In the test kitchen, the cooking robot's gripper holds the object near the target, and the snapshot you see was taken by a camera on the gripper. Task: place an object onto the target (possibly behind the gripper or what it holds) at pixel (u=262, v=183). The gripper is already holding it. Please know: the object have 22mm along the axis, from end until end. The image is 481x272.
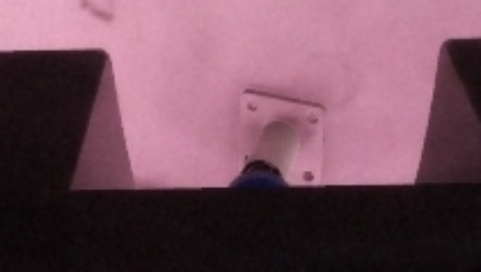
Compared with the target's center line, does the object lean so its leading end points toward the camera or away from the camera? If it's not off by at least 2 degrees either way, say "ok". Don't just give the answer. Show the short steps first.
Leading end at (259, 209)
10 mm back along its center line: (260, 235)
If it were straight, that would be at (245, 243)
The difference has a component of 13.2 px toward the camera
At about 5.09 px/mm, that's 13.2 / 5.09 = 2.6 mm
Its tail end leans asin(2.6 / 10) = 15° that way, so its leading end points away from the camera
Answer: away

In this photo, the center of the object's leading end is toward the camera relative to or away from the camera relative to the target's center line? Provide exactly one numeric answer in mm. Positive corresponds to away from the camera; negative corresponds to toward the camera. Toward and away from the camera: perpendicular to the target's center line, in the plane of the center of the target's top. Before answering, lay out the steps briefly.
Leading end at (259, 209), target at (262, 183)
Gap along the axis ≈ 2.2 mm
Pushed straight on, it lands at (262, 202)
Its miss has a component of 17.2 px away from the camera
Scale that way ≈ 4.77 px/mm
Offset = 17.2 / 4.77 = 3.6 mm
Answer: +3.6

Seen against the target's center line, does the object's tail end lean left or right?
right

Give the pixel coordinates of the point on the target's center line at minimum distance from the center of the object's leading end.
(259, 189)

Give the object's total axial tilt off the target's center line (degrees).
18
